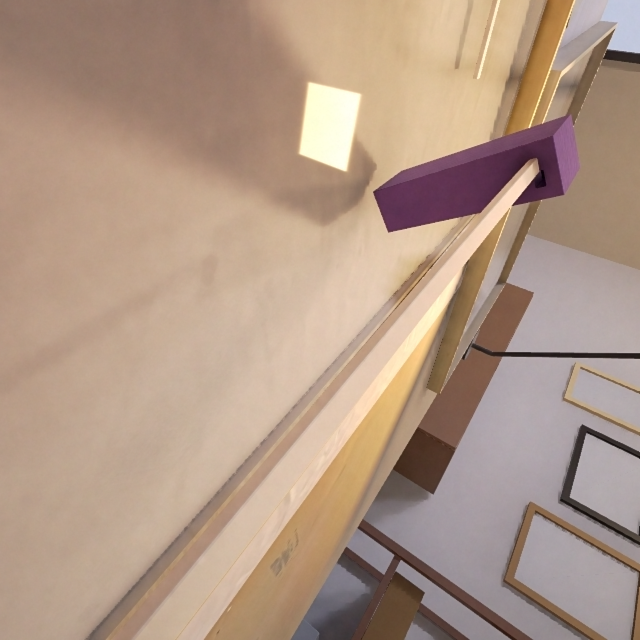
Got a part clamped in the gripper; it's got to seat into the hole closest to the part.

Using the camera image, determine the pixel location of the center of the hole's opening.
(539, 179)
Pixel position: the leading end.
(534, 165)
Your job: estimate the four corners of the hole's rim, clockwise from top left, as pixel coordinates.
(532, 172), (543, 169), (546, 186), (535, 188)
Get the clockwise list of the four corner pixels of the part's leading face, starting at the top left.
(528, 159), (537, 157), (539, 171), (531, 173)
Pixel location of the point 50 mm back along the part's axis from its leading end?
(496, 211)
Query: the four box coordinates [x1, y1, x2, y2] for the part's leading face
[528, 157, 539, 173]
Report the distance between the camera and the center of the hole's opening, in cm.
20.5 cm
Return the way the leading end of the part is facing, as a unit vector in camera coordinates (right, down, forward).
[0.58, -0.55, 0.61]
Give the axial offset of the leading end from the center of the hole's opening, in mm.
1 mm
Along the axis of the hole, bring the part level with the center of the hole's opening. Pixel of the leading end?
(534, 164)
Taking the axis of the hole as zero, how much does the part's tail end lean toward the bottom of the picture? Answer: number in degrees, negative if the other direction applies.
-1
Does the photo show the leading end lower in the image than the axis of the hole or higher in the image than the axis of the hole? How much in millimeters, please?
higher, 5 mm
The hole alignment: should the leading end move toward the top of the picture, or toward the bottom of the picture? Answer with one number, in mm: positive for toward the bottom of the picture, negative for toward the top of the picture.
5
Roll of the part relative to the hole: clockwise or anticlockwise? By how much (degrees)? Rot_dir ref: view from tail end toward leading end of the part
clockwise, 1°
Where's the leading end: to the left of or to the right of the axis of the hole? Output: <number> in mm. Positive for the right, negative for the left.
-4
